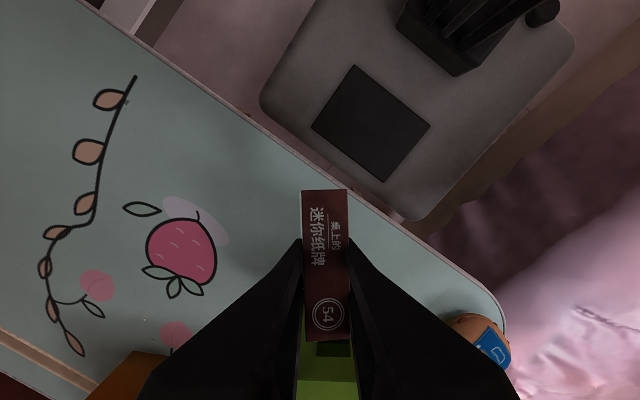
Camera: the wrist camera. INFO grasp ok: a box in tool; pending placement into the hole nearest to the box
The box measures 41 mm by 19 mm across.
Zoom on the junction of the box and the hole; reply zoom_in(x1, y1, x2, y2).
zoom_in(110, 70, 440, 400)
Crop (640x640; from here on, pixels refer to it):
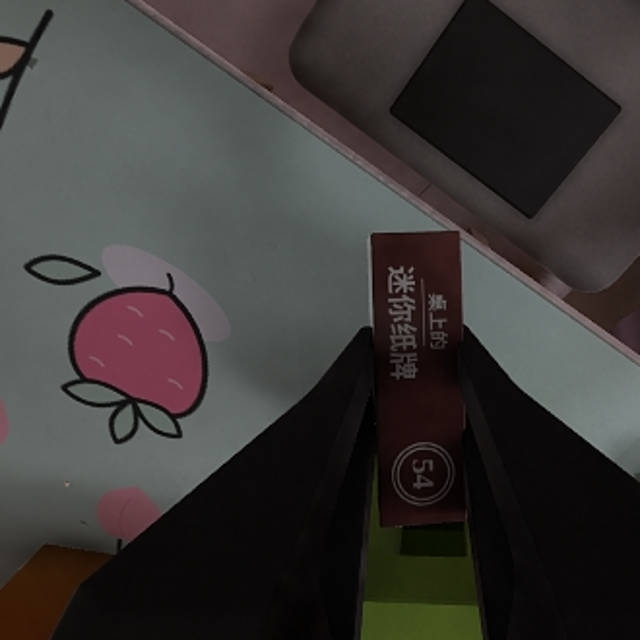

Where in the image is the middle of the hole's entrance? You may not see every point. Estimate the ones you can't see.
(427, 495)

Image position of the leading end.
(413, 479)

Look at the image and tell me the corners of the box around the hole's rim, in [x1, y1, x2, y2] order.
[381, 449, 467, 557]

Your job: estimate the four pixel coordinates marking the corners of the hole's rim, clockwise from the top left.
(397, 449), (462, 450), (467, 557), (381, 554)

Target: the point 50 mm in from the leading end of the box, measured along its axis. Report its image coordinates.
(407, 280)

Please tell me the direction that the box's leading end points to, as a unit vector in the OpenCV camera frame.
[0.03, 1.00, 0.01]

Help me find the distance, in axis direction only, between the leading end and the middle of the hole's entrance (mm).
28 mm

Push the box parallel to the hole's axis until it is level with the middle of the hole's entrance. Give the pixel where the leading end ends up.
(418, 570)

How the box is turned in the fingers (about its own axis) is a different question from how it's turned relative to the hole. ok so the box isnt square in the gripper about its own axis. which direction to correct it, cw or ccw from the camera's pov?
cw

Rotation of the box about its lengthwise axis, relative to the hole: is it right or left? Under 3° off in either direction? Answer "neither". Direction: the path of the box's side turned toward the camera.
right

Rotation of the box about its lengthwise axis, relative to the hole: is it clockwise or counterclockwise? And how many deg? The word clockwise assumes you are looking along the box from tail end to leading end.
counterclockwise, 11°

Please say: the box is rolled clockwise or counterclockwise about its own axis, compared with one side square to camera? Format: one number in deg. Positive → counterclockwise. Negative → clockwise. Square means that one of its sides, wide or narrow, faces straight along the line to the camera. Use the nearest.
+6

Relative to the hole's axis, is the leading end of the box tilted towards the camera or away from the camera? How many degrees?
towards, 14°

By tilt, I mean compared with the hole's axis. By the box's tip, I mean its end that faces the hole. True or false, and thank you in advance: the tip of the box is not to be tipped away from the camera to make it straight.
False

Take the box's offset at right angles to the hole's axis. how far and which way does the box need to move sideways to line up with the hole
4 mm right

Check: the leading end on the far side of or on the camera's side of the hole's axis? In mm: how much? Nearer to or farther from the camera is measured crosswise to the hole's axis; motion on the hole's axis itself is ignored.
camera's side, 27 mm

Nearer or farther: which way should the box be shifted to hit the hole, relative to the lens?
Farther

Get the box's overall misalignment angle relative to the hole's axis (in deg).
14°
